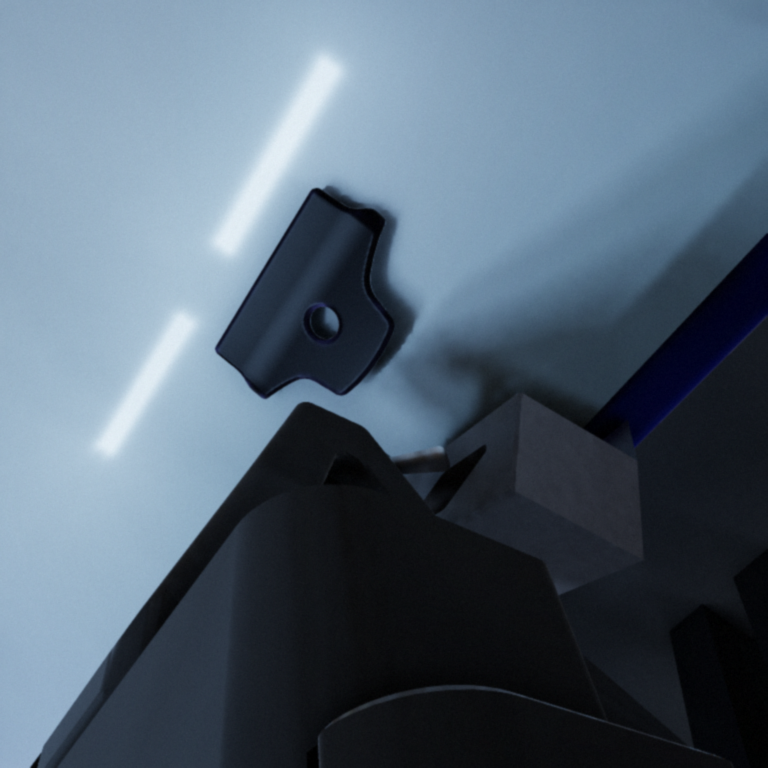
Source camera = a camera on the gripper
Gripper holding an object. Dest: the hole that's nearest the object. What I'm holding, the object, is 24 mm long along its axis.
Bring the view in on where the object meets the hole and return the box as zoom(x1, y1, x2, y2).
zoom(310, 400, 510, 600)
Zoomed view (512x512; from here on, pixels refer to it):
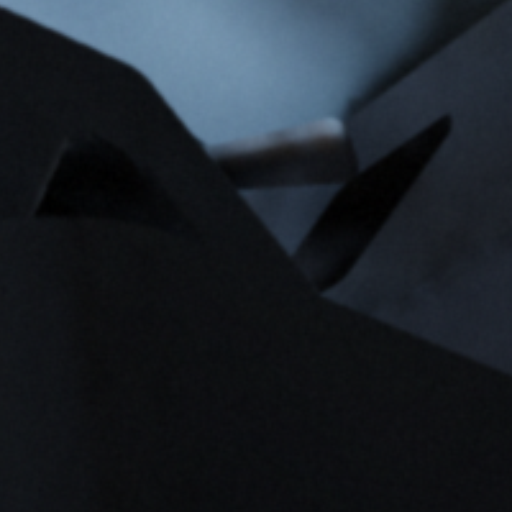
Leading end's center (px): (281,249)
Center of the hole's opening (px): (342,231)
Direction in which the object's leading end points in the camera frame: [0.83, 0.49, 0.26]
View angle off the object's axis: 68°
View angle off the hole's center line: 65°
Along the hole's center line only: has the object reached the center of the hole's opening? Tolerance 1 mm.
Yes
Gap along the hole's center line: 1 mm
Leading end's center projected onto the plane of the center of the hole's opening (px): (289,253)
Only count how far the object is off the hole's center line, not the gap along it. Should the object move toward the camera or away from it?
toward
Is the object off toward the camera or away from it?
away
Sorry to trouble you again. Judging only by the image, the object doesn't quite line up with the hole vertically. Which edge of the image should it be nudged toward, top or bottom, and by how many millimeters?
Top, 3 mm
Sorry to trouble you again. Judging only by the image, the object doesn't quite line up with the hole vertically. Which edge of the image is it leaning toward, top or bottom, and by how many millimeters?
Bottom, 3 mm
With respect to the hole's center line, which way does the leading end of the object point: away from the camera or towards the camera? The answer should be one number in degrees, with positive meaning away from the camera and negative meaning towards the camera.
-2
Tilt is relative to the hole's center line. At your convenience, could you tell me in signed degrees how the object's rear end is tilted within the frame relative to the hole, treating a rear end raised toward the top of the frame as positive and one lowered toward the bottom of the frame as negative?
+2°
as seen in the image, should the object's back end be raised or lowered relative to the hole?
it should be lowered.
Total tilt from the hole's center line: 3°
